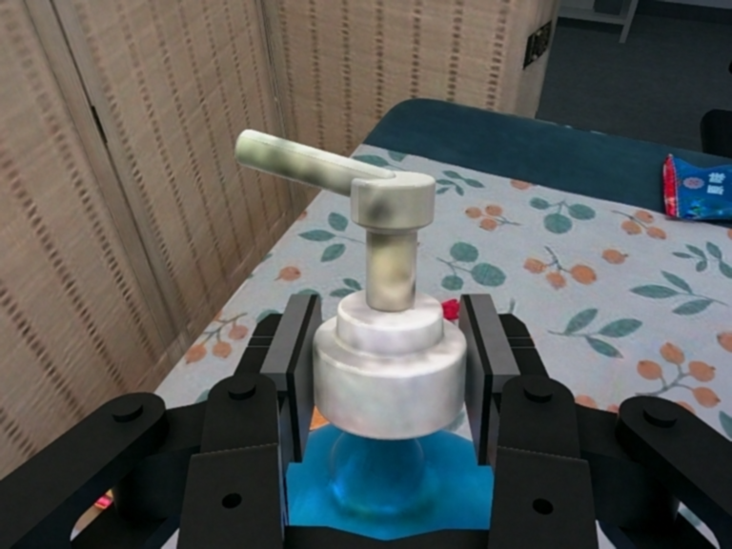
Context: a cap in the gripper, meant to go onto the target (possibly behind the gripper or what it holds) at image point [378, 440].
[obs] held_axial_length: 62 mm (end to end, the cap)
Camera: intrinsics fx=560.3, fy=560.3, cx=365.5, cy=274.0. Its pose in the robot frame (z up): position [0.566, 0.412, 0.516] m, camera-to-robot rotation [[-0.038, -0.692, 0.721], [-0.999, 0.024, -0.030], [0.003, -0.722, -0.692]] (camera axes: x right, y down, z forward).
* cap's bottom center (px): [388, 396]
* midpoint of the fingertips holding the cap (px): [389, 339]
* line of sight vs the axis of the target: 30°
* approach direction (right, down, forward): [0.00, 0.72, 0.69]
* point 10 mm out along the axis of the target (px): [379, 422]
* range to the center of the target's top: 17.9 cm
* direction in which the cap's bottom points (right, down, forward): [-0.01, 0.94, 0.33]
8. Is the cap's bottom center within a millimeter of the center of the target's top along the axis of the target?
no
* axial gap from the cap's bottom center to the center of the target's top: 40.3 mm
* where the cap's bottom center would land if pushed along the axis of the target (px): [384, 475]
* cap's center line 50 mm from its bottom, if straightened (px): [396, 238]
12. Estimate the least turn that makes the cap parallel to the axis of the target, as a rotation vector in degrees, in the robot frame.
[-1, -25, 0]
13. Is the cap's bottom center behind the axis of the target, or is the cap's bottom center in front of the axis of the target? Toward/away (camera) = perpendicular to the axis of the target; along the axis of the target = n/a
in front
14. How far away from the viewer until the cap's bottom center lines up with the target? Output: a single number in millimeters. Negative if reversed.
11.2
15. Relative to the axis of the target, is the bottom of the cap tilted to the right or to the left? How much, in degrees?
right, 1°
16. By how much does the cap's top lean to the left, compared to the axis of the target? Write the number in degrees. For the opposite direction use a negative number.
1
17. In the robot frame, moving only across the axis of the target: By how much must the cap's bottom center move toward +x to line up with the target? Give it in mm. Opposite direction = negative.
11.4
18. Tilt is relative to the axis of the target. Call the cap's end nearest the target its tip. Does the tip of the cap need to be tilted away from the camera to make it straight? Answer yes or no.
yes
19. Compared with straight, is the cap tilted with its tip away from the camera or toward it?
It's tilted with its tip toward the camera.
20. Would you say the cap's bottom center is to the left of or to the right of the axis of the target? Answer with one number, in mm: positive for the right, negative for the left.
2.2
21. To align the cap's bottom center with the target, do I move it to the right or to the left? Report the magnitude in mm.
left, 2.2 mm
